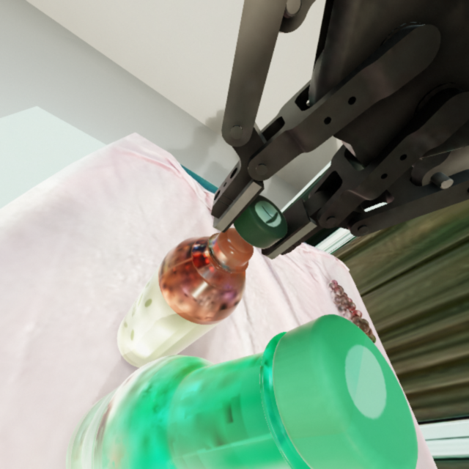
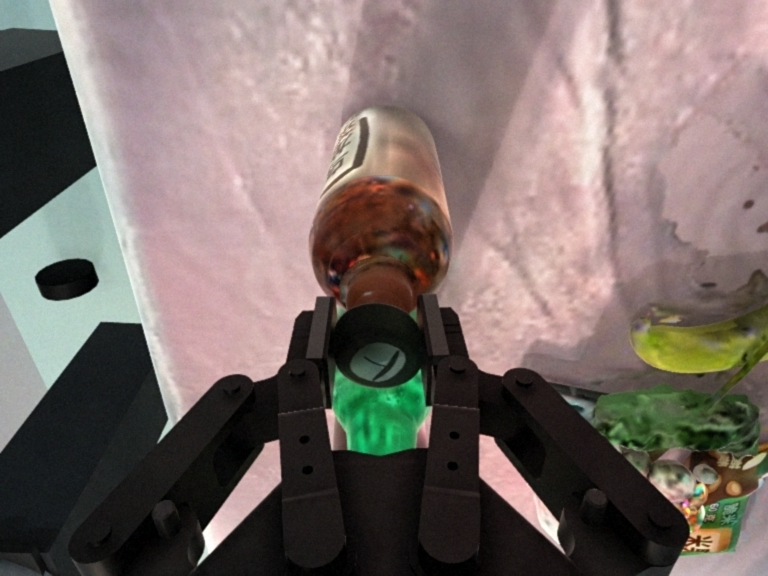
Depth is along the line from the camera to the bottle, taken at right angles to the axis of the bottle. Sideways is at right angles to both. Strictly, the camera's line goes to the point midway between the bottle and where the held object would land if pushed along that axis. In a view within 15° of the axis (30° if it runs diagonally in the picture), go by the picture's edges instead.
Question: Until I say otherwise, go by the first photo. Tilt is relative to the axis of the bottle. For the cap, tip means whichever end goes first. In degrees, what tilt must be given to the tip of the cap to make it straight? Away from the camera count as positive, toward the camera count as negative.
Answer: -5°
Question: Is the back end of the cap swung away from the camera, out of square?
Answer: No
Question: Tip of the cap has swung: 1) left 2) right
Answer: 1
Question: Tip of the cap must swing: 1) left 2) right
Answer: 2
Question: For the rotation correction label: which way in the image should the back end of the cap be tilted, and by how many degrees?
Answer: Left, 4°
